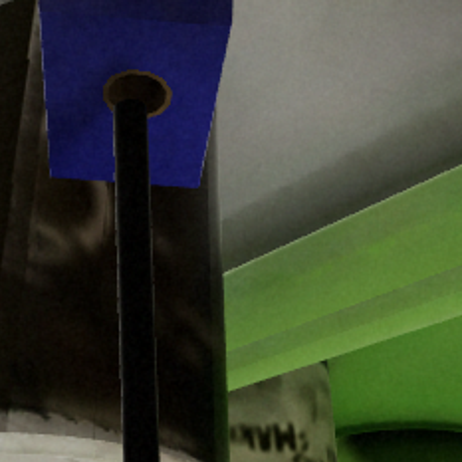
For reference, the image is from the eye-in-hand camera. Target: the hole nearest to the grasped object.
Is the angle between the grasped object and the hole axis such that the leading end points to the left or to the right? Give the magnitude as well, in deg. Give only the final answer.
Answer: 5° left
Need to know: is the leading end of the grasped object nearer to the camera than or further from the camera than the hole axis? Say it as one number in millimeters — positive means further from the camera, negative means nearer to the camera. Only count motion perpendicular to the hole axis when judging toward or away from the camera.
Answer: -5.9
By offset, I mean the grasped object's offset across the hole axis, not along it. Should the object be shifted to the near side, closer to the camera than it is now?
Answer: No
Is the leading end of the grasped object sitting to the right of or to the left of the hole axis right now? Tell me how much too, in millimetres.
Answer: 0.8 mm left
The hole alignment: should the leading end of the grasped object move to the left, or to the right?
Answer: Right
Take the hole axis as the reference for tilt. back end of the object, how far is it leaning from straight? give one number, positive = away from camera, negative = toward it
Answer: +6°
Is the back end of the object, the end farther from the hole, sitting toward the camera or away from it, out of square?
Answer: Away from it
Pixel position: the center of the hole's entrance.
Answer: [137, 95]
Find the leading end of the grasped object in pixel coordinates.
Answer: [129, 109]
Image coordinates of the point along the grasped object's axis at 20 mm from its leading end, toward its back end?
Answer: [135, 264]
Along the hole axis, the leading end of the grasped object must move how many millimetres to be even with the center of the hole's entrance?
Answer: 6.9 mm
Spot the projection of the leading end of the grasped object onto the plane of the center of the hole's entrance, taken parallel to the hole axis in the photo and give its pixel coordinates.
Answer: [132, 61]
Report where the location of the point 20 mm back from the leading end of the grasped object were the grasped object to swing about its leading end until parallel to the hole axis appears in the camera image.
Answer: [120, 256]
